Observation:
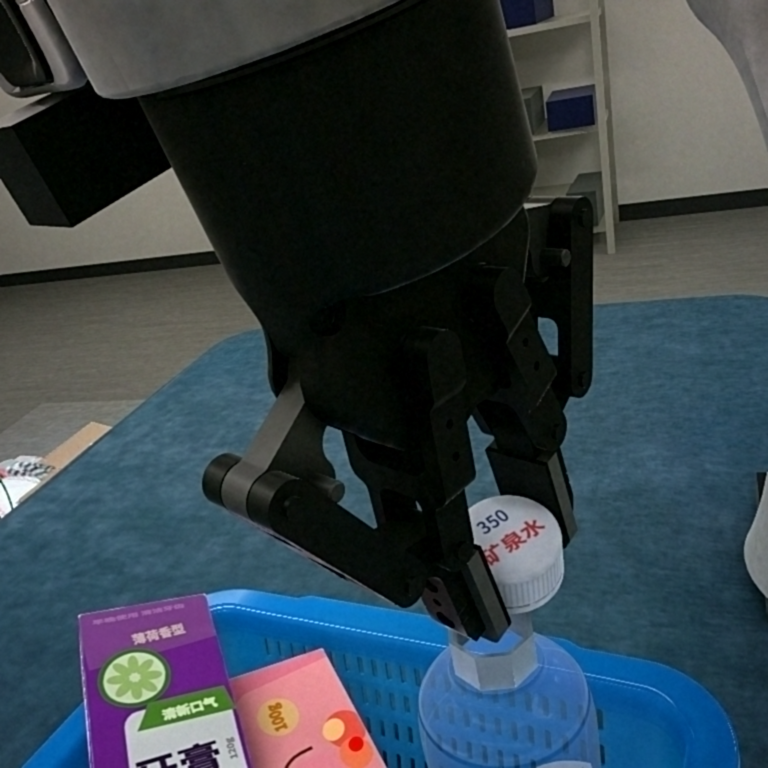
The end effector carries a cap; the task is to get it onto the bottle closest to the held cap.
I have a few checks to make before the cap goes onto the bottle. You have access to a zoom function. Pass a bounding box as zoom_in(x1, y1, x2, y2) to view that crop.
zoom_in(380, 480, 630, 730)
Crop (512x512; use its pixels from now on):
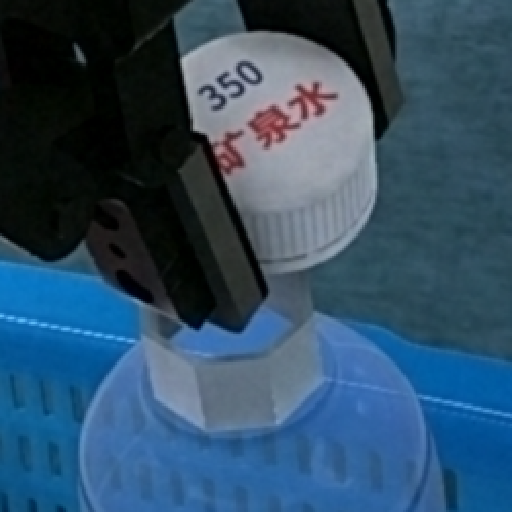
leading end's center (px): (266, 179)
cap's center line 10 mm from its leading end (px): (261, 140)
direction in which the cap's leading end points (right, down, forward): [0.17, 0.74, 0.65]
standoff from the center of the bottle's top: 11.4 mm
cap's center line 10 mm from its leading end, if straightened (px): (257, 127)
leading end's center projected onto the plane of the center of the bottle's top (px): (275, 237)
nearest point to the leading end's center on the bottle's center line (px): (214, 239)
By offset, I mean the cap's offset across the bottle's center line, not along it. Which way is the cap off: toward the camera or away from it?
Away from the camera, 11.6 mm.
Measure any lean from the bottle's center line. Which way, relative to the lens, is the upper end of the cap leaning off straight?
Toward the lens
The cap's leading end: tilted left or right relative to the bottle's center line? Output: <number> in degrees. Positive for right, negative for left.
-1
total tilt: 16°
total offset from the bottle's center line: 14.8 mm
